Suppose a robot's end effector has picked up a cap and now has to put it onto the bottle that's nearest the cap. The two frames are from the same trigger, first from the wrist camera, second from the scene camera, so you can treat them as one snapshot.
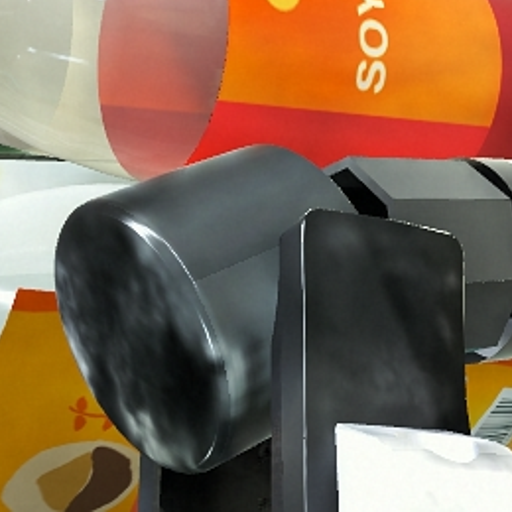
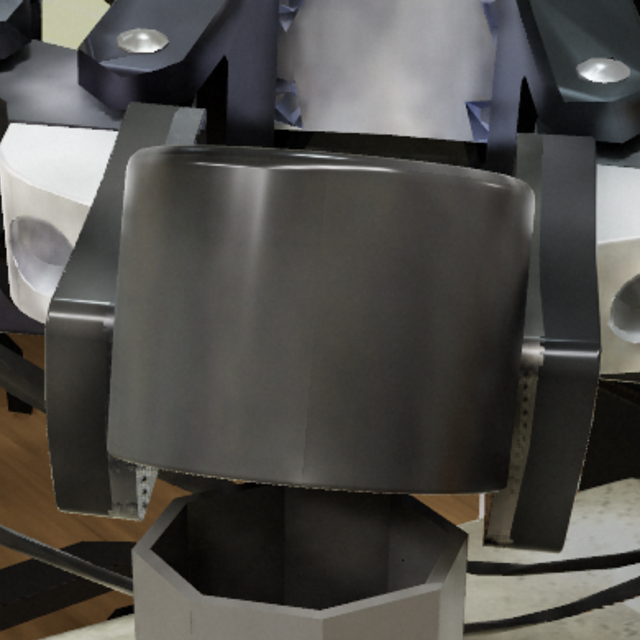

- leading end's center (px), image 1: (296, 267)
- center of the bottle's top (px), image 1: (338, 264)
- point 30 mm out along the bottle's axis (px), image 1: (121, 273)
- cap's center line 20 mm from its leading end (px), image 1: (163, 329)
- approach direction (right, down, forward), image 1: [0.75, 0.05, 0.66]
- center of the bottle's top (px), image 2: (301, 541)
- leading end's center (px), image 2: (306, 471)
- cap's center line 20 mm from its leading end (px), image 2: (328, 222)
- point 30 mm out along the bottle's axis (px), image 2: (303, 185)
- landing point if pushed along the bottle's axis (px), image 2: (305, 541)
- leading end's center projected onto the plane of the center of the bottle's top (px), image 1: (336, 266)

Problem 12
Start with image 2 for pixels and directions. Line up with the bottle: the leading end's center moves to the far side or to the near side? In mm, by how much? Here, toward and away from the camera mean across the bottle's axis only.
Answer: 0.0 mm

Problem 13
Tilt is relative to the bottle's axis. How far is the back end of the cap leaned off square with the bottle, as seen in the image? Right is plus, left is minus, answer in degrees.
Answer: 5°

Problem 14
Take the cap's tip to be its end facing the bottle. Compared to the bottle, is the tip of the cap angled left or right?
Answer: Left.

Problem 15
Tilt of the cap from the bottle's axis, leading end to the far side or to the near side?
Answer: near side

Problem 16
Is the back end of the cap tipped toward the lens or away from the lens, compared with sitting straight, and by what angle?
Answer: Away from the lens, 18°

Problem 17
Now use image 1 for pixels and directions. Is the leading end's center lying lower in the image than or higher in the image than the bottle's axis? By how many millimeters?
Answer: lower, 0.2 mm

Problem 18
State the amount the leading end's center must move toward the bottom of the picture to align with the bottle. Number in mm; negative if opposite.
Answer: -0.2

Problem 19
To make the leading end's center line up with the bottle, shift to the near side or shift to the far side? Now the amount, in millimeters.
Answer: near side, 0.3 mm
